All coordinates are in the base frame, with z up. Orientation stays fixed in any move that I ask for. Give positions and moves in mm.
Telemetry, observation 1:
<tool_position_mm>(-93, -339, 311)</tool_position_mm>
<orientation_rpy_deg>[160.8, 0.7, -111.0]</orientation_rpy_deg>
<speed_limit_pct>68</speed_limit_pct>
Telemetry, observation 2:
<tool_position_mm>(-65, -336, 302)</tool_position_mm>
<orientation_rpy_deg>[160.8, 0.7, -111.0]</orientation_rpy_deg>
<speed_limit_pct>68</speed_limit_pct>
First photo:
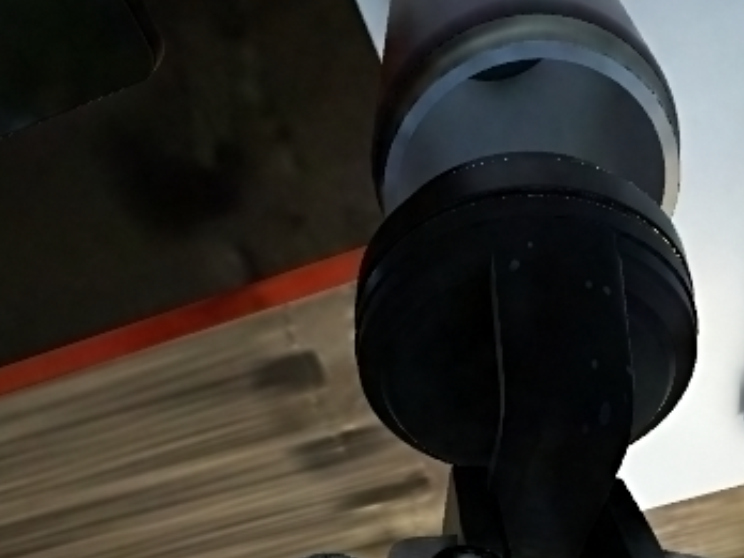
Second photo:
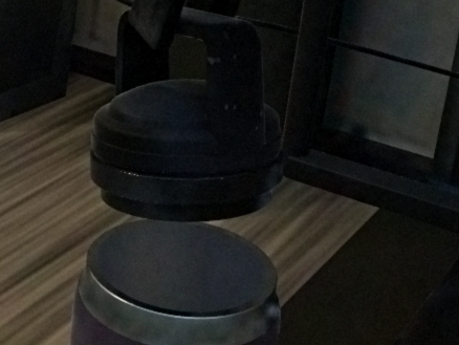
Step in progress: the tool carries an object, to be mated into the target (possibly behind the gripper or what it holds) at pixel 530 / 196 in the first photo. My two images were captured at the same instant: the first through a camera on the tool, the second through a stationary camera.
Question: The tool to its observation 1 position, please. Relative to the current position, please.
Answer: (-28, -3, 9)
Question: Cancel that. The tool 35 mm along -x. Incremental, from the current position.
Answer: (-35, 0, 0)
